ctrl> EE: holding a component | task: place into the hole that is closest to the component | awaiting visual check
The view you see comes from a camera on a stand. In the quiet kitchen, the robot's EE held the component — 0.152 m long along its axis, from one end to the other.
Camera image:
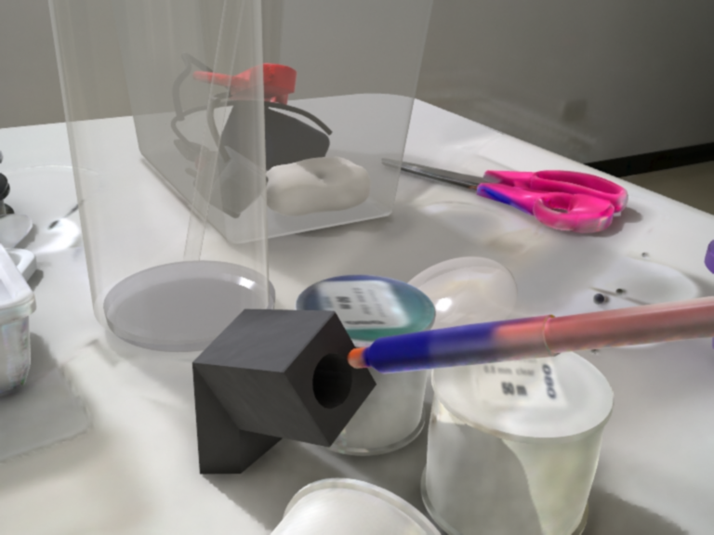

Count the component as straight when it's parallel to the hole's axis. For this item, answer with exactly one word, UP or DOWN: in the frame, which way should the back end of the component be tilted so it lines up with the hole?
DOWN
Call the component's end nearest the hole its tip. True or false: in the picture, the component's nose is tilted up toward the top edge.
False
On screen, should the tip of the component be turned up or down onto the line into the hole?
up
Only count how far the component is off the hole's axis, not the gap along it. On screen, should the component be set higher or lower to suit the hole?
lower
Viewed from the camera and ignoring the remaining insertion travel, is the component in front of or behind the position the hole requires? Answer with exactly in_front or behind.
behind
